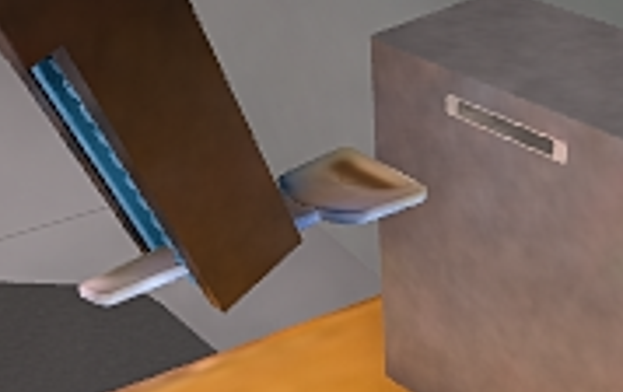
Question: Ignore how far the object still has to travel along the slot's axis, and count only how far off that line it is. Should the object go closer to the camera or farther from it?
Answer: Closer
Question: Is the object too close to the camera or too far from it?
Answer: Too far
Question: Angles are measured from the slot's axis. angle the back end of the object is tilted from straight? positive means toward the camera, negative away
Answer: +2°
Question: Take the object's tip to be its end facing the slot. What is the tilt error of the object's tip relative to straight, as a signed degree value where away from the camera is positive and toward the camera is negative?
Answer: +2°
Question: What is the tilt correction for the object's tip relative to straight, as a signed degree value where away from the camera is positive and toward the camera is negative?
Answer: -2°
